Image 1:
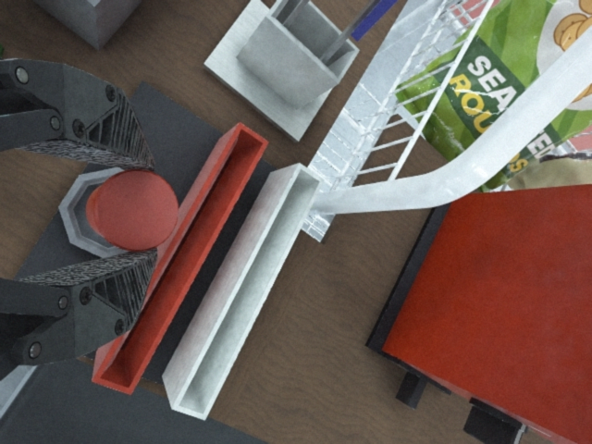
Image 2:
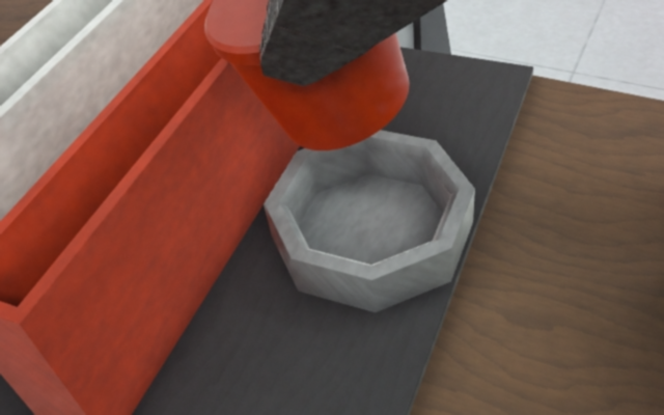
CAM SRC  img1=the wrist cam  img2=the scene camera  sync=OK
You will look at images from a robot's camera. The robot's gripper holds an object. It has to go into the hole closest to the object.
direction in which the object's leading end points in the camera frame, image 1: [-0.66, -0.02, 0.75]
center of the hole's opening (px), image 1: [112, 212]
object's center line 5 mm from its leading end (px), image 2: [338, 87]
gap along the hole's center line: 33.7 mm
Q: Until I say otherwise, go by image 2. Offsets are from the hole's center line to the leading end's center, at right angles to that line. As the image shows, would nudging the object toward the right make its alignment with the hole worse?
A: No
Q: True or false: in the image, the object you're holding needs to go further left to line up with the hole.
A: False
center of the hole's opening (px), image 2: [367, 196]
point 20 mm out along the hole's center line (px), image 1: [112, 212]
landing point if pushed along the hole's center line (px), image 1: [117, 212]
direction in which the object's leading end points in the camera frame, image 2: [0.38, 0.62, 0.68]
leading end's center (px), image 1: [117, 210]
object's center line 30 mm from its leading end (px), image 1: [137, 210]
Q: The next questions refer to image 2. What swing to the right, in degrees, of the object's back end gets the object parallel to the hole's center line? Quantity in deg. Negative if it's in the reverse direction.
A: +17
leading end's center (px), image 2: [346, 102]
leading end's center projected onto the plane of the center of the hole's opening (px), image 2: [357, 198]
